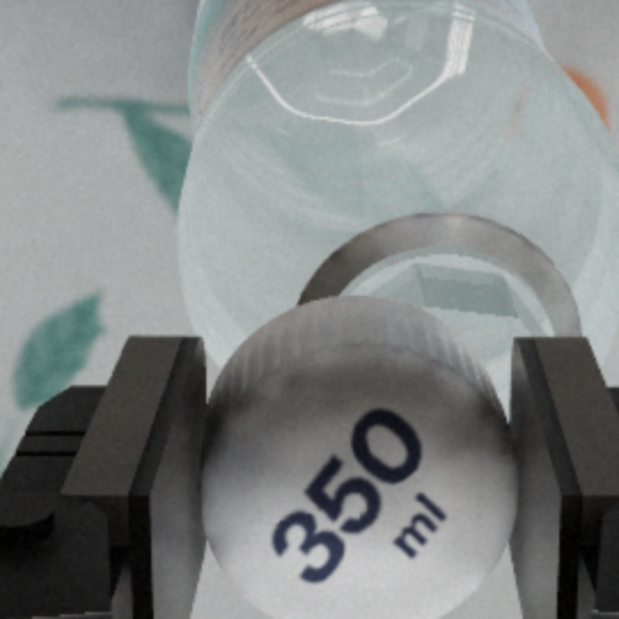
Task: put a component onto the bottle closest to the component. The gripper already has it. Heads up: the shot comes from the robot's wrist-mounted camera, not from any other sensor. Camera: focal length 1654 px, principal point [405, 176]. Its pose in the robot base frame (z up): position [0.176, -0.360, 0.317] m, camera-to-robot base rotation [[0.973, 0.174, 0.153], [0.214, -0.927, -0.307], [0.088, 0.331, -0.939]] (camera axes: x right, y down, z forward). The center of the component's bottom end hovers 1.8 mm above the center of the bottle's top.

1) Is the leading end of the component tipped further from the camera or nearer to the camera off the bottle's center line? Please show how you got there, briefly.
If it were straight, the component would be seen about 28° from end-on
It's seen about 24° from end-on
Its tail end leans 28 - 24 = 4° nearer to the camera, so its leading end points further from the camera
Answer: further
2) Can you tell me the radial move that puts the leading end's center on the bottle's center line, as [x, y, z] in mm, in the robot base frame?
[9.5, 3.0, 0.0]
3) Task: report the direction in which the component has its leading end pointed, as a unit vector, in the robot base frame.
[0.02, -0.08, -1.00]
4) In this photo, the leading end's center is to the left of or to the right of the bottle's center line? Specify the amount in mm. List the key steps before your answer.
Leading end at [353, 436], bottle at [450, 415]
Gap along the axis ≈ 1.8 mm
Pushed straight on, it lands at [352, 427]
Its miss has a component of 99.0 px to the left
Scale that way ≈ 9.99 px/mm
Offset = 99.0 / 9.99 = 9.9 mm
Answer: 9.9 mm left
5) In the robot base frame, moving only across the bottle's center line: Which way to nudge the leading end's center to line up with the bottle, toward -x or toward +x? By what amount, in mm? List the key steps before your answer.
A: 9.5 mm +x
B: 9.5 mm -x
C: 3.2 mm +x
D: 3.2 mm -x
Move to the right ≈ 9.9 mm, along [0.93, 0.37, 0.00]
Move further from the camera ≈ 0.7 mm, along [0.37, -0.93, 0.00]
x: 9.9 × 0.93 + 0.7 × 0.37 = 9.5 mm
Answer: A
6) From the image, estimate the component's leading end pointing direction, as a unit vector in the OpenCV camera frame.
[-0.09, -0.25, 0.96]
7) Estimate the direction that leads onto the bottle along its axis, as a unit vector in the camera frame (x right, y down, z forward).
[-0.09, -0.33, 0.94]
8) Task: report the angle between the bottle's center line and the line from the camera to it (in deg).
28
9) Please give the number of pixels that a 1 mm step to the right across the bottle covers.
10.0
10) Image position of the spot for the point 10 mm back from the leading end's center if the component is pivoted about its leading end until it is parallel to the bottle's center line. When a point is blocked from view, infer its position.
[359, 487]
